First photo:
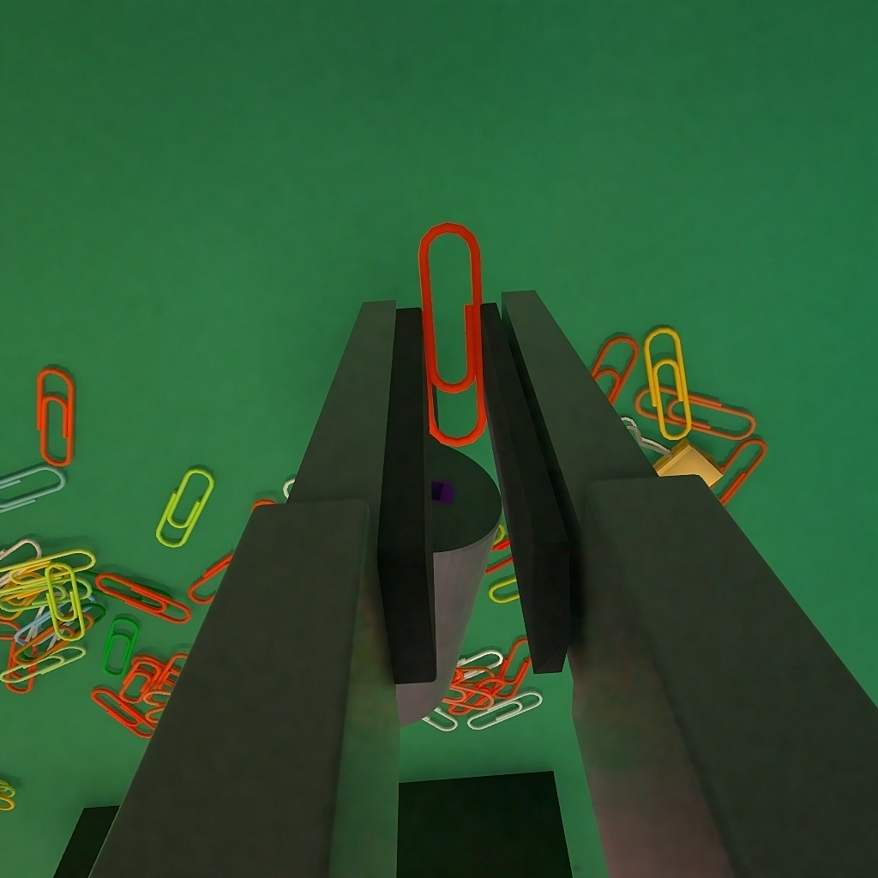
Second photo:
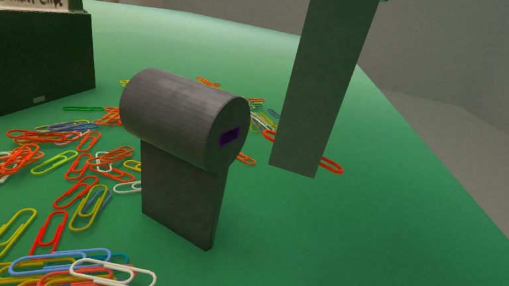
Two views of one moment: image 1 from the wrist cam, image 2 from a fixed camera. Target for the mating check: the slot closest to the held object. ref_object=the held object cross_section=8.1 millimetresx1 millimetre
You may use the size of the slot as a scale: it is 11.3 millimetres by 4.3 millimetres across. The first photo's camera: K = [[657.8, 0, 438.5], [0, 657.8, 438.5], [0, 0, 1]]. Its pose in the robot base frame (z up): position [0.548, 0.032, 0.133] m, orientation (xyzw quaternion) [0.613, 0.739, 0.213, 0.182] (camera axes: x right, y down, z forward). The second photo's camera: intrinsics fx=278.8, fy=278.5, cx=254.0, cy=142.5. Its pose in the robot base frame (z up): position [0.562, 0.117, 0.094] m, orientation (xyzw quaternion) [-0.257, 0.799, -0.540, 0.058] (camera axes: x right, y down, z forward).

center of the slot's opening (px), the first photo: (409, 486)
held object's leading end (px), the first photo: (457, 446)
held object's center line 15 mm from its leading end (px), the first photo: (450, 331)
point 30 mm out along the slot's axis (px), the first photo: (447, 298)
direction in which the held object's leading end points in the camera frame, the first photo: [0.07, 0.93, 0.35]
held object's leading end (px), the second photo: (262, 131)
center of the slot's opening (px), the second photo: (229, 136)
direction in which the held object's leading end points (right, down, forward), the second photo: [-0.89, -0.44, 0.06]
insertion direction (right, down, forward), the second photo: [-0.86, -0.35, 0.37]
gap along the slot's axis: 0.0136 m
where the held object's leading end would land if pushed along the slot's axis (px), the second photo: (226, 117)
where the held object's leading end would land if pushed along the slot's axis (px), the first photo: (438, 526)
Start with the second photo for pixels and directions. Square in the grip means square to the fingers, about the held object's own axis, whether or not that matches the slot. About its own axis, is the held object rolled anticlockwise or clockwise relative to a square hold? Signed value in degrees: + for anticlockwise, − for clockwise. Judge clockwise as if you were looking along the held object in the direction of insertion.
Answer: -7
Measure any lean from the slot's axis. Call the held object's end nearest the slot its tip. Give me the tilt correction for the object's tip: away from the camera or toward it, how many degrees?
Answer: Away from the camera, 18°
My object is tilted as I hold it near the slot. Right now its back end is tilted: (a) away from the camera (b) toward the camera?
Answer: a
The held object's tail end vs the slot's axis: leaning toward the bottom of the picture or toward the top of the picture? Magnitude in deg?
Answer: 5° down
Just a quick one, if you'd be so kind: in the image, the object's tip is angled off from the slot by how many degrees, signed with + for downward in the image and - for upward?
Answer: -5°
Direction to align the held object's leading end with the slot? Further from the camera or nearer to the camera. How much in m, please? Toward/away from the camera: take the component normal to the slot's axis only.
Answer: 0.0076 m further
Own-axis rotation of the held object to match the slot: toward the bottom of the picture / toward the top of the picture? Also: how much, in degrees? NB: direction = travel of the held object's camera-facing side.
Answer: 6° down
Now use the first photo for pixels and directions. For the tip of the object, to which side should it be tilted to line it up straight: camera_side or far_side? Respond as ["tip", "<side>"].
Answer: ["tip", "far_side"]
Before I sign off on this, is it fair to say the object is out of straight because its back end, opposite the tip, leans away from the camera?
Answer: Yes
